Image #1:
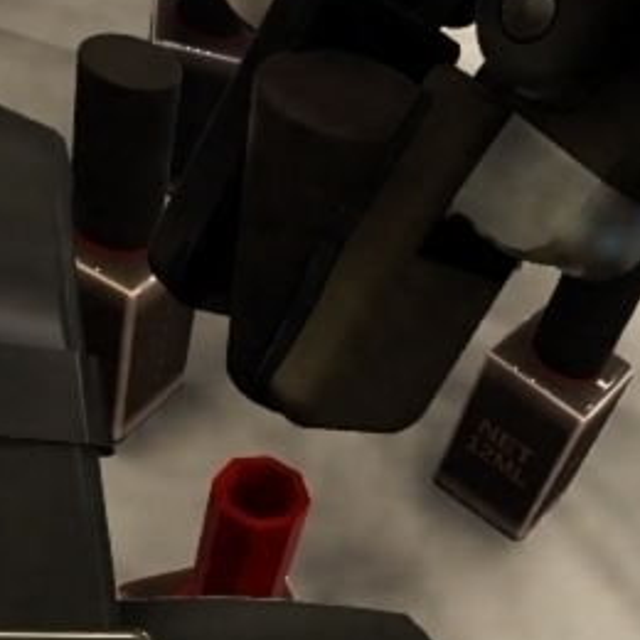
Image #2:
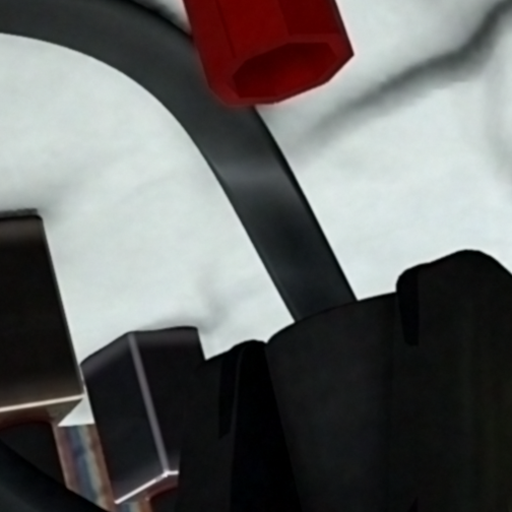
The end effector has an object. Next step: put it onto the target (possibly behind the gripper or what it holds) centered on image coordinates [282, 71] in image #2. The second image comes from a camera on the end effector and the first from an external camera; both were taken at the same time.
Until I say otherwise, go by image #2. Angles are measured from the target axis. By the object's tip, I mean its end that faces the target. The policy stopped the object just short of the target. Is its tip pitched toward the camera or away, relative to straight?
Its tip is pitched toward the camera.
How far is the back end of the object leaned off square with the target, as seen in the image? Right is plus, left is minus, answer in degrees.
-4°
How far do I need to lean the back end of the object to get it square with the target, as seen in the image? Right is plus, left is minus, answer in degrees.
4°
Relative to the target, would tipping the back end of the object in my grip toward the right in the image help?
Yes
